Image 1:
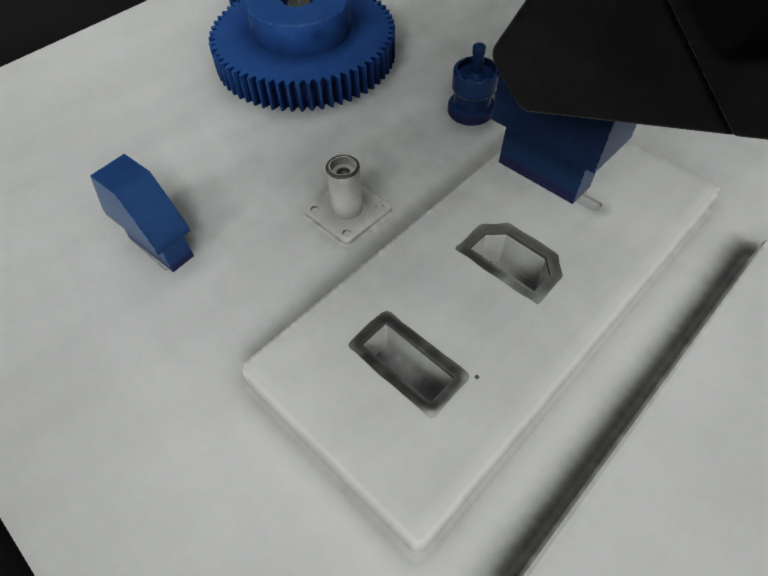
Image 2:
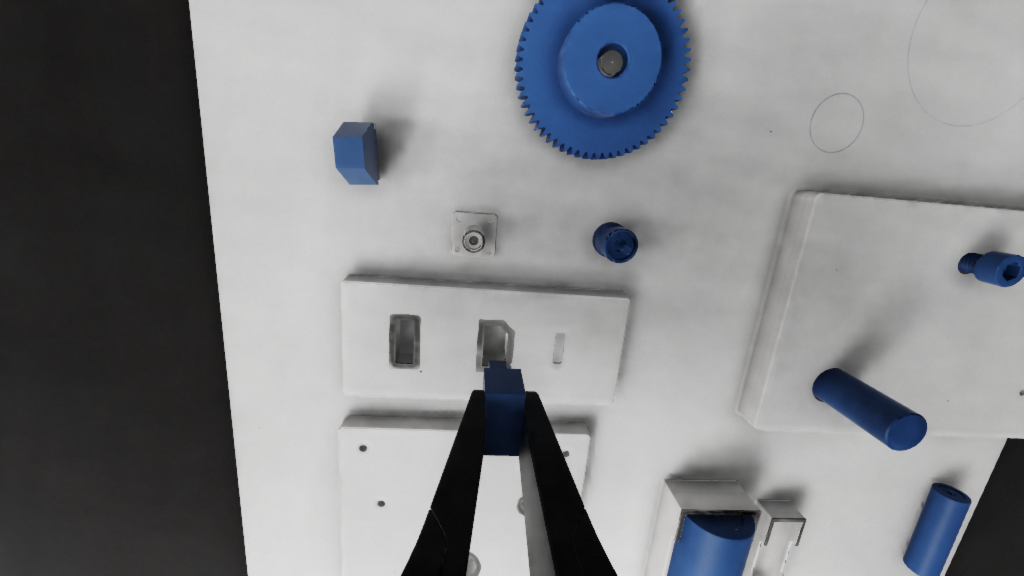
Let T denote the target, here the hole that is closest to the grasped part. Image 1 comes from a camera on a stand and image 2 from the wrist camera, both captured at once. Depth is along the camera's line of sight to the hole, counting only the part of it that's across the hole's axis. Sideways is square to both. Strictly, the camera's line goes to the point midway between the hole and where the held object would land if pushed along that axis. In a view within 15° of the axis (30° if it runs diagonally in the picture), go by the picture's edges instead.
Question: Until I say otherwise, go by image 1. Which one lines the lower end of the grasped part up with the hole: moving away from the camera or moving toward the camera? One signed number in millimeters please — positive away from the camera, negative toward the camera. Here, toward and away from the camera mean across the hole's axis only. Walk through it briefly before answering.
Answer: Image 1: leading end at (546, 171), hole at (513, 256)
Image 2: leading end at (498, 382), hole at (495, 346)
Let g be the gap along the axis, d the offset away from image 1's camera, and s the offset to the right in image 1
s ≈ 1.6 mm
In image 1 it looks 17.2 mm out along the axis: 0.64 g + 0.77 d - 0.01 s = 17.2
In image 2 it looks 0.1 mm across the axis (right is positive): 0.97 d + 0.26 s = 0.1
Solving: g = 27.3 mm, d = -0.3 mm
Final answer: 0.3
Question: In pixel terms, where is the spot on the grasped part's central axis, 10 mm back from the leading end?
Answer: (558, 129)
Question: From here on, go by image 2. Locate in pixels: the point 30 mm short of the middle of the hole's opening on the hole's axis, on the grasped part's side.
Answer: (498, 381)
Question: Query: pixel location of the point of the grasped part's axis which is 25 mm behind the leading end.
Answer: (502, 422)
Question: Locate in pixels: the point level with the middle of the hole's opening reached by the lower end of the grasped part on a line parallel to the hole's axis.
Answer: (495, 350)
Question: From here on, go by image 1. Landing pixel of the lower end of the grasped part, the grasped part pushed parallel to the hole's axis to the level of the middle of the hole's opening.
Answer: (520, 259)
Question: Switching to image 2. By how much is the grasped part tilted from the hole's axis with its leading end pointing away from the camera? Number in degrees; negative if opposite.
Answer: 0
